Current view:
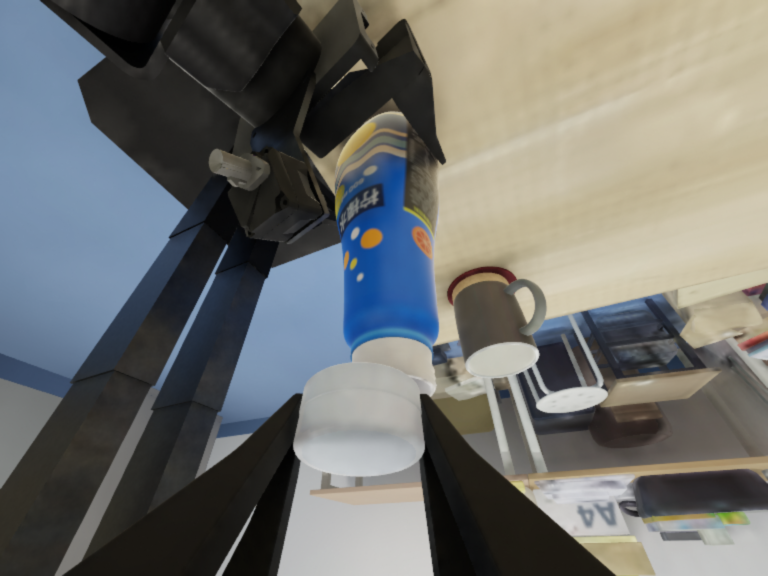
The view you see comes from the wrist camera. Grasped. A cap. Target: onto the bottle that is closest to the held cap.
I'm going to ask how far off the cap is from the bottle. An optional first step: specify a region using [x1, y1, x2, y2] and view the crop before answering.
[230, 250, 490, 510]
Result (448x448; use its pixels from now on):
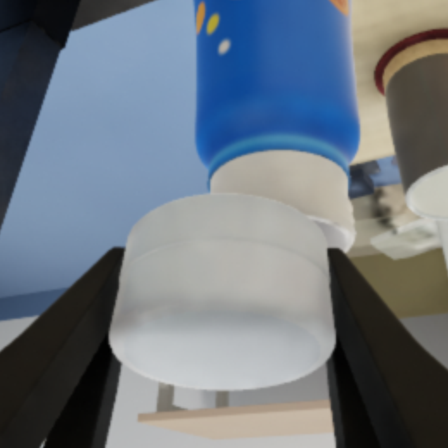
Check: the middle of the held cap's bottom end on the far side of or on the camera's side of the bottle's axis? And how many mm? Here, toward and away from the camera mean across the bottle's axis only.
13 mm to the camera's side
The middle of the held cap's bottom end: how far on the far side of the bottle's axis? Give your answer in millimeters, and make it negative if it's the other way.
-13
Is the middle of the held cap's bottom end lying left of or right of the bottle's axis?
Left
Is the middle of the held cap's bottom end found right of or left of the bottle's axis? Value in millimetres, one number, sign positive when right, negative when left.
-12
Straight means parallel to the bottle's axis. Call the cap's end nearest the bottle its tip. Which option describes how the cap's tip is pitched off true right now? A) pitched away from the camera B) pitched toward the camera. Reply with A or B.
A
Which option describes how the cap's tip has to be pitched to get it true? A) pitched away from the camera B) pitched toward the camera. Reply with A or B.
B
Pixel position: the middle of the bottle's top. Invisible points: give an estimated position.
(280, 245)
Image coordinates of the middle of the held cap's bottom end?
(227, 250)
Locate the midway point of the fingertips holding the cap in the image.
(227, 270)
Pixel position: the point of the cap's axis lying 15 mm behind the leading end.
(224, 324)
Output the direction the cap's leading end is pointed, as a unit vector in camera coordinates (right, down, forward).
[-0.01, -0.65, 0.76]
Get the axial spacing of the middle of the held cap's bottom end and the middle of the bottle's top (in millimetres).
6
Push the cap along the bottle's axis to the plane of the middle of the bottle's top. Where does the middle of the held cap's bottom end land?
(228, 222)
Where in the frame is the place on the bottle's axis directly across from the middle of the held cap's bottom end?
(281, 271)
